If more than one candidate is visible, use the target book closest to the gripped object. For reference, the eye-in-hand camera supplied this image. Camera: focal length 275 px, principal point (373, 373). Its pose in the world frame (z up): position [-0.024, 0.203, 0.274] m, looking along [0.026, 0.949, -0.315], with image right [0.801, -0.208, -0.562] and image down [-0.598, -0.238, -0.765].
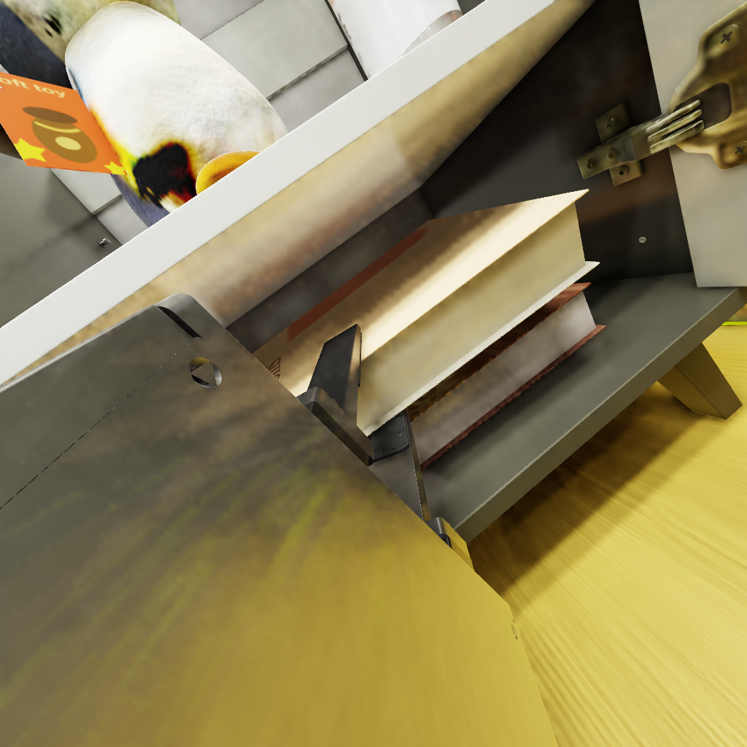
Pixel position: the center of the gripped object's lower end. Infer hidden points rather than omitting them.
(380, 346)
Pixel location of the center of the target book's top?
(405, 367)
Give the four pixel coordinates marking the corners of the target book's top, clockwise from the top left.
(299, 417), (465, 292), (592, 281), (291, 511)
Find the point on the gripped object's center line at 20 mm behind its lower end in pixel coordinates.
(367, 327)
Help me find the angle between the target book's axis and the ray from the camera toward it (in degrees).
68.7°
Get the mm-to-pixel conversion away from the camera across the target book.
0.4
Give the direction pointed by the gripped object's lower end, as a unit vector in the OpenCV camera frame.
[0.53, 0.69, 0.49]
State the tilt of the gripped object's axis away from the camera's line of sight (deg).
64.7°
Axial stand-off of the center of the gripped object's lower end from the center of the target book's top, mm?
42.6 mm
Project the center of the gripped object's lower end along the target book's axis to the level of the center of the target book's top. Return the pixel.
(407, 384)
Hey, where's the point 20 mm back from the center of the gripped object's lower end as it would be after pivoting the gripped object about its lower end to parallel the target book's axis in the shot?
(366, 326)
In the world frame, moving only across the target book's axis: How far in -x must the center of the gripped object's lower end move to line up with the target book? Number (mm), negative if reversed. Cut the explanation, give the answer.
-12.1
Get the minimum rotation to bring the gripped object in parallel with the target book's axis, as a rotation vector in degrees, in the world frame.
[-11, 1, 0]
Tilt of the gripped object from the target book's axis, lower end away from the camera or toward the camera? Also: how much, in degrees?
Away, 10.7°
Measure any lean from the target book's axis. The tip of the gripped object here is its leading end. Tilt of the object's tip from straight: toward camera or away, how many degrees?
Away, 10.7°
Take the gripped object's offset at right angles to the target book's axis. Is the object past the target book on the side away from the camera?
No
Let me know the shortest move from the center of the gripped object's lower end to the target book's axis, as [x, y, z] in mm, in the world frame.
[12.1, 34.9, 0.0]
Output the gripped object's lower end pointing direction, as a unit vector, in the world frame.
[0.02, 0.18, -0.98]
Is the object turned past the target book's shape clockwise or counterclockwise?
clockwise
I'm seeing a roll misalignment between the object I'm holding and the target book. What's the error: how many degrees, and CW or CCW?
3.0° CW
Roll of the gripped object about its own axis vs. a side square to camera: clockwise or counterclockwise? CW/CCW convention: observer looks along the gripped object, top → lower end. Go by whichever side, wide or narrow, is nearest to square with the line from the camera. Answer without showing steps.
Counterclockwise
